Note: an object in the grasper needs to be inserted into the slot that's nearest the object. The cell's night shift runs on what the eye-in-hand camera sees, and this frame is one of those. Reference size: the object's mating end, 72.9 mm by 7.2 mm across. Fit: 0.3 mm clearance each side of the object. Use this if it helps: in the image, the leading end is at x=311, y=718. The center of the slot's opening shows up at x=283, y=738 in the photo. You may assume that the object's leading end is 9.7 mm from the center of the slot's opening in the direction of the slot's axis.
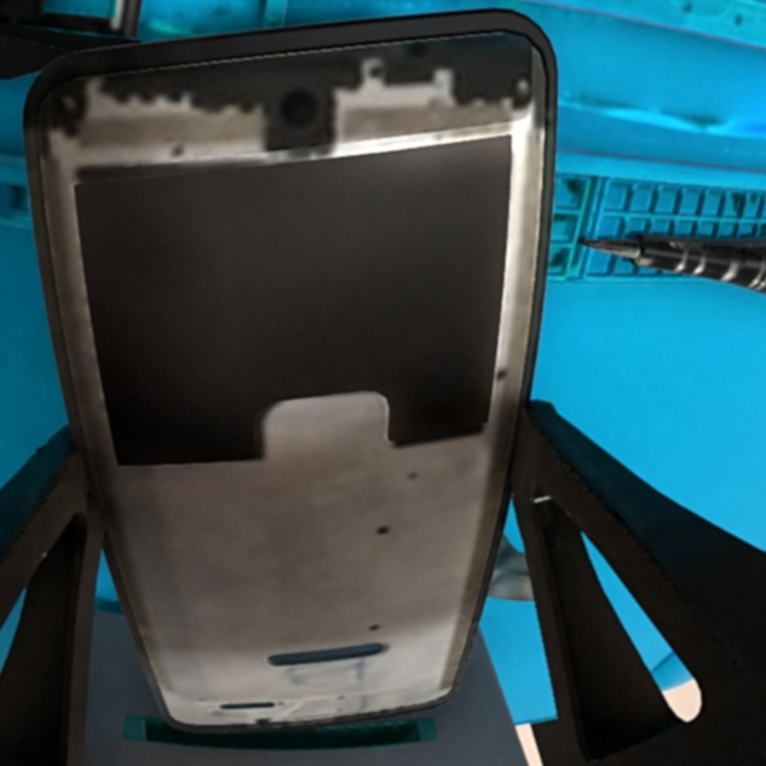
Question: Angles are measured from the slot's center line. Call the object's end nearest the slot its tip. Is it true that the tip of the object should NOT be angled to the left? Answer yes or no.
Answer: no

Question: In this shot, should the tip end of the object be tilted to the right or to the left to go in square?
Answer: It should be tilted to the left.

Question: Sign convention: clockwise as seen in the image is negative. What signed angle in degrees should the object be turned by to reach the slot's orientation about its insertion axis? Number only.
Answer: -2

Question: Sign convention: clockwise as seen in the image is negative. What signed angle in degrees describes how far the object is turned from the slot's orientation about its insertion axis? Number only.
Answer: 2

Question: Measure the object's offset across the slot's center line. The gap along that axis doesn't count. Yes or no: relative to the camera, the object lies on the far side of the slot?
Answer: Yes

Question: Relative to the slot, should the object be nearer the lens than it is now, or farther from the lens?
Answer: Nearer
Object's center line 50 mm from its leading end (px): x=305, y=628
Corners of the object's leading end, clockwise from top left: x=186, y=713, x=432, y=689, x=438, y=709, x=185, y=733
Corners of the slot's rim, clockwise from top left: x=143, y=716, x=416, y=719, x=421, y=740, x=140, y=739
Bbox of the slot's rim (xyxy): [140, 716, 421, 740]
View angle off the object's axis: 25°
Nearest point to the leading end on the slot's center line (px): x=287, y=725
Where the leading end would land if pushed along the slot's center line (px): x=306, y=730
